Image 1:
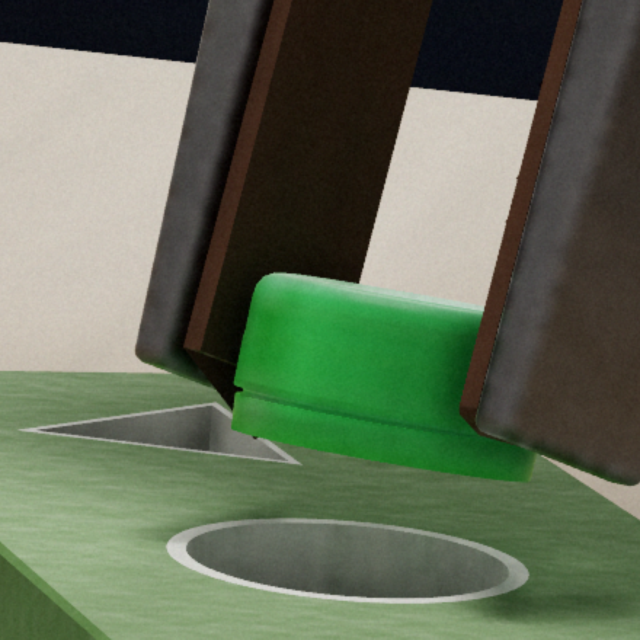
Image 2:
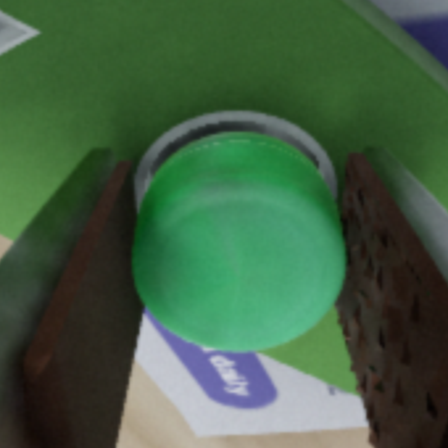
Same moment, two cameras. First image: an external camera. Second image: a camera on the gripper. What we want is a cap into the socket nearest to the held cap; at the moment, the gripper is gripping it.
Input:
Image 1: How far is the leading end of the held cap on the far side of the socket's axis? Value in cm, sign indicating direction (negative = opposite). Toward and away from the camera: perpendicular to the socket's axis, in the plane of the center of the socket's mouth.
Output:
0.32

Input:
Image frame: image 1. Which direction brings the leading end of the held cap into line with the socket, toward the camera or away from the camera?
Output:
toward

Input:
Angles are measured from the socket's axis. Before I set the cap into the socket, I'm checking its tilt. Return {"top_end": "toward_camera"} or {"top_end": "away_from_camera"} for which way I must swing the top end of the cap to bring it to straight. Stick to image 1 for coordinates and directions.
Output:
{"top_end": "toward_camera"}

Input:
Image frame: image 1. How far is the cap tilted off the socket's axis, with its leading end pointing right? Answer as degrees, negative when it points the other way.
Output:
-5

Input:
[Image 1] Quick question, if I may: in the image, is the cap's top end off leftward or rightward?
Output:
It is off 5° rightward.
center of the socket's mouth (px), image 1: [347, 559]
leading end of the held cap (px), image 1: [380, 454]
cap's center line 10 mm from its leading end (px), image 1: [399, 351]
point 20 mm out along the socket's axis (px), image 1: [364, 354]
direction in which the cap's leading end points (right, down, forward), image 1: [-0.17, 0.98, 0.00]
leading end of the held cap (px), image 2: [238, 218]
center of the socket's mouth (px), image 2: [235, 197]
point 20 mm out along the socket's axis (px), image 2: [238, 285]
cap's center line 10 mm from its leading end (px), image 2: [239, 255]
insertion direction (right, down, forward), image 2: [0.01, -0.75, 0.66]
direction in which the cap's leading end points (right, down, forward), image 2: [0.02, -0.62, 0.79]
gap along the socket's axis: 0.98 cm
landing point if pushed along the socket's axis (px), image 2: [236, 179]
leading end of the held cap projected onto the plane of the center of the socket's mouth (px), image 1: [372, 554]

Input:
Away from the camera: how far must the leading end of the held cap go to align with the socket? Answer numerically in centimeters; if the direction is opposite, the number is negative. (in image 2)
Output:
0.40

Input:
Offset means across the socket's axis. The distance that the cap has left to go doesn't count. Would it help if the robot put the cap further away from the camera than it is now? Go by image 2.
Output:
Yes
